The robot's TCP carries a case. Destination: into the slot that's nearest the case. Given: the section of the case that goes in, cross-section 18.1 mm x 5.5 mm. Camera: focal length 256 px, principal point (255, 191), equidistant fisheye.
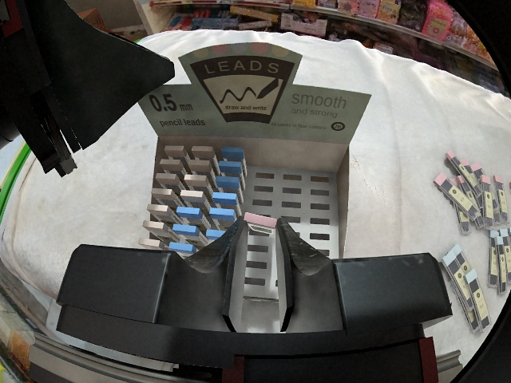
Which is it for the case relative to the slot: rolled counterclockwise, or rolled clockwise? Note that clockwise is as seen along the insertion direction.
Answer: Clockwise
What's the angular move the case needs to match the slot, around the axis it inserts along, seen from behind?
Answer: 8 degrees counterclockwise
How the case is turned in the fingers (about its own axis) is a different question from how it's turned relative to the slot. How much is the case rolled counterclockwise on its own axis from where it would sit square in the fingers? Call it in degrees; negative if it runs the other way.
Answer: -12
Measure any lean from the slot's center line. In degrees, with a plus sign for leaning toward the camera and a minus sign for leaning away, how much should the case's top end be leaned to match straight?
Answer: -13°
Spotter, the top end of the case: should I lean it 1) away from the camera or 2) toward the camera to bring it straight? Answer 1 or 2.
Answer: 1
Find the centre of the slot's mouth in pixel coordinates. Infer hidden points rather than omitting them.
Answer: (259, 232)
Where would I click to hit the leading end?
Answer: (263, 229)
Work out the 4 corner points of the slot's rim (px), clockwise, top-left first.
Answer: (249, 228), (269, 230), (269, 236), (248, 235)
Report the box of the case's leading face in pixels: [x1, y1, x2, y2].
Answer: [252, 223, 275, 235]
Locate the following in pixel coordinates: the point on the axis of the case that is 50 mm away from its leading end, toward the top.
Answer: (261, 223)
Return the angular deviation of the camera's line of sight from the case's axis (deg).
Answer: 4°
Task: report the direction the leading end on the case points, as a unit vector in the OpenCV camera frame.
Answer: [0.06, 0.22, 0.97]
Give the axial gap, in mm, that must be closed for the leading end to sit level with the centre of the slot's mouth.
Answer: Can't tell exactly from this far: about 0 to 18 mm. A closer look would settle it.
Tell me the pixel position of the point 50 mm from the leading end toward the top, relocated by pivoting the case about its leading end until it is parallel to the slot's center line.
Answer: (262, 206)
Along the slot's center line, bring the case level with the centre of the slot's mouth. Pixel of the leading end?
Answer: (264, 232)
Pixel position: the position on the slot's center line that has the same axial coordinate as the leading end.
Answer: (258, 229)
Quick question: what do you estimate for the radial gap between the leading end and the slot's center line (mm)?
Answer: 4.1 mm
